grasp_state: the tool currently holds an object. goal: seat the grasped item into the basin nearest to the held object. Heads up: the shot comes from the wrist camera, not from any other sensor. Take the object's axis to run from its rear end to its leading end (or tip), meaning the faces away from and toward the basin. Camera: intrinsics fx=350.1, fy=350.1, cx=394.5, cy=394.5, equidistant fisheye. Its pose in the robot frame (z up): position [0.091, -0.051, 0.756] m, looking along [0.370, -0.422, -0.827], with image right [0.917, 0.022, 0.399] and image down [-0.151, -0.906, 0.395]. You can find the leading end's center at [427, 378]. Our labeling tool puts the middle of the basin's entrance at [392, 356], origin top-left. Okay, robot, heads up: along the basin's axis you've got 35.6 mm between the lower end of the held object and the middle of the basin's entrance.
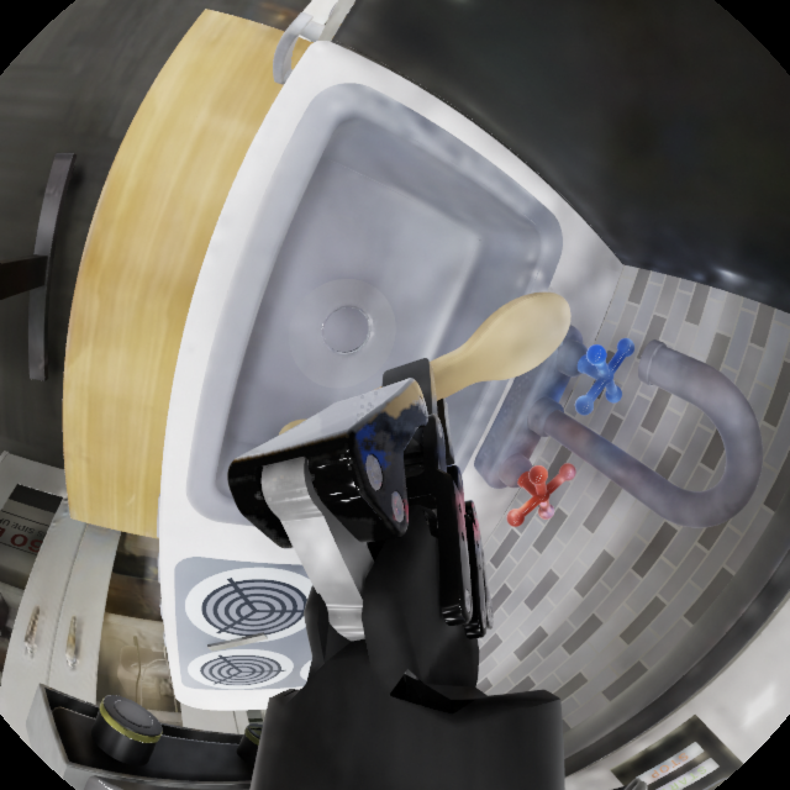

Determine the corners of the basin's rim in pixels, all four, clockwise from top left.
[343, 100], [553, 237], [423, 520], [208, 503]

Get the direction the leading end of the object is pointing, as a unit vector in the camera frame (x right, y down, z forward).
[-0.23, -0.57, 0.79]

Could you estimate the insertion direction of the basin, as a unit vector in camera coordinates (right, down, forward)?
[-0.40, -0.39, 0.83]

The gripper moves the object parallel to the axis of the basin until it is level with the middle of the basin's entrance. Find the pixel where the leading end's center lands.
[396, 355]

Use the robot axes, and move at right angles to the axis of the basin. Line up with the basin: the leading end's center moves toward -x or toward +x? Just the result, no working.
-x

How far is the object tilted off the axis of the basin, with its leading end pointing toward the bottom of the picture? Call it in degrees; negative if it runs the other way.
-10

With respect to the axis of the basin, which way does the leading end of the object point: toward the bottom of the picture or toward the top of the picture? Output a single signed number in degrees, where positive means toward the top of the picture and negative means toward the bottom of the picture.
+10

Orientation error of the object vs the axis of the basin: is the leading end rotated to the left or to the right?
Right

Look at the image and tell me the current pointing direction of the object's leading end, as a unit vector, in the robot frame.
[0.17, 0.18, -0.97]

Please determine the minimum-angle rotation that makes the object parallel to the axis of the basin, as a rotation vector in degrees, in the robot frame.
[-11, 10, 0]
